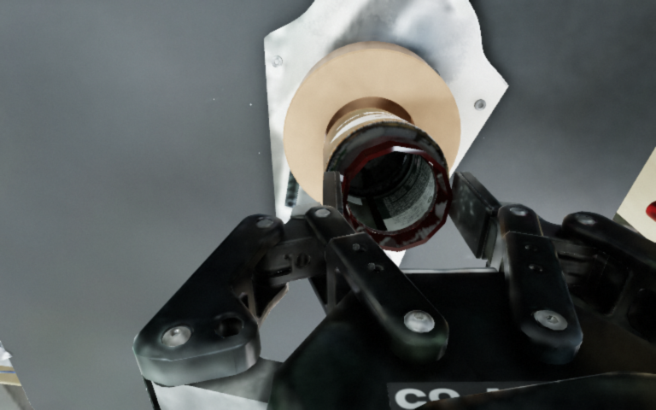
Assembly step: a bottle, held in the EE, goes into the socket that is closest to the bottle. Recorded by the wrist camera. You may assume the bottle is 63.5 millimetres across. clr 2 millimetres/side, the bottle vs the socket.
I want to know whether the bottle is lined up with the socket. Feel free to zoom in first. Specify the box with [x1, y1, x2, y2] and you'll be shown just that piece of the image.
[250, 10, 560, 320]
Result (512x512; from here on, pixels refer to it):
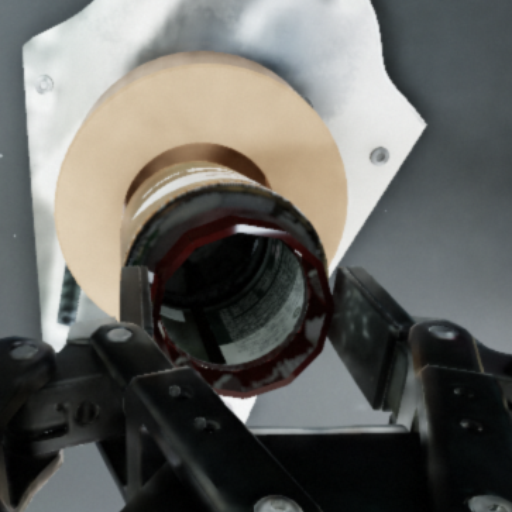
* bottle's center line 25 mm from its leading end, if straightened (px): (194, 258)
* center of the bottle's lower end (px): (192, 234)

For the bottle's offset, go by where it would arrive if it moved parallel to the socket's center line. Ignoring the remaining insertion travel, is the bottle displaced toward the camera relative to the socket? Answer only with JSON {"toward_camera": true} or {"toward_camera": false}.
{"toward_camera": false}

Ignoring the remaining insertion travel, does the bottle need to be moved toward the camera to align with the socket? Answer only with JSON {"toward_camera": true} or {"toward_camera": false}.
{"toward_camera": true}

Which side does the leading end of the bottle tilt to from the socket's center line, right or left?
left

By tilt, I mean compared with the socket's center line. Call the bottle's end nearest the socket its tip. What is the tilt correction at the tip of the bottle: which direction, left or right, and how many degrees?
Right, 6°
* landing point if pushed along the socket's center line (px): (192, 229)
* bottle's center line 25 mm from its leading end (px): (199, 246)
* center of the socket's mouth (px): (198, 219)
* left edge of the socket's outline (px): (123, 229)

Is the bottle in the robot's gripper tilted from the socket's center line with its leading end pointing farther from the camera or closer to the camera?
farther

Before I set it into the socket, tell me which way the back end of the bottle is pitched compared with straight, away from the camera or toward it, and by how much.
Toward the camera by 10°
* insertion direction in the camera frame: [0.06, -0.50, 0.86]
